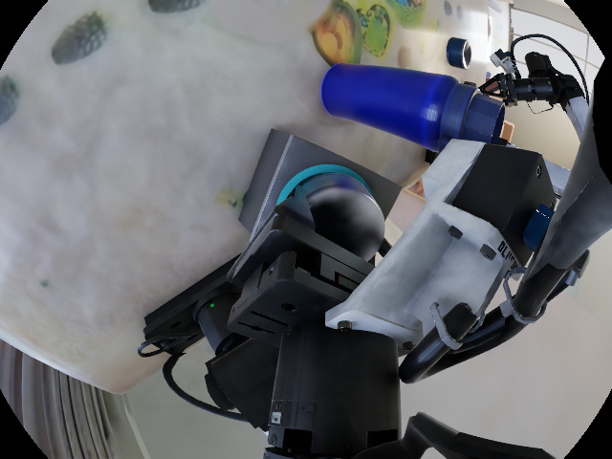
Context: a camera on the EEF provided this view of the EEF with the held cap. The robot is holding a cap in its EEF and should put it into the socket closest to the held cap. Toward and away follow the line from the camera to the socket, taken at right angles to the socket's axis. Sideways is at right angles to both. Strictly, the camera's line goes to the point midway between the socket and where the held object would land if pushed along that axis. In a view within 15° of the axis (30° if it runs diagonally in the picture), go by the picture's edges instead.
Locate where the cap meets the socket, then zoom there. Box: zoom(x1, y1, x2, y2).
zoom(240, 120, 390, 270)
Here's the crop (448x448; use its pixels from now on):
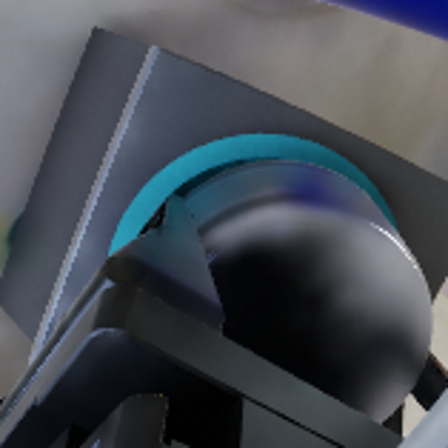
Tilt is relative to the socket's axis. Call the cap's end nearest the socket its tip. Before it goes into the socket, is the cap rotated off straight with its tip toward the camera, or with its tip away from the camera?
It's rotated with its tip toward the camera.
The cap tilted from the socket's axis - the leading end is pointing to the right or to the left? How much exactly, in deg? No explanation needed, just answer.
Right, 5°
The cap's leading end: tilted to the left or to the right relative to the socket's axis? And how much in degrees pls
Right, 5°
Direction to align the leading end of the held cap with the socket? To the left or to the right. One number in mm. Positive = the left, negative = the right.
4
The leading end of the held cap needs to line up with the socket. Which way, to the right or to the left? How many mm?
Left, 4 mm
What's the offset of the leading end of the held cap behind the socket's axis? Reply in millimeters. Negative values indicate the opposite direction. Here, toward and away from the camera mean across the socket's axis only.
-1
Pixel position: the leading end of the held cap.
(273, 282)
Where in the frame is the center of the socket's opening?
(259, 286)
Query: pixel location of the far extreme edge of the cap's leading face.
(325, 374)
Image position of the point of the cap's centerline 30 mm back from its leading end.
(293, 336)
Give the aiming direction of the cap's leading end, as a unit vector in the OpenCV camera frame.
[-0.07, -0.48, 0.87]
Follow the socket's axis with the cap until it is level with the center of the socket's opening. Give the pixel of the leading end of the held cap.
(269, 277)
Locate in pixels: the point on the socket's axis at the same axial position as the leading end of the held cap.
(262, 293)
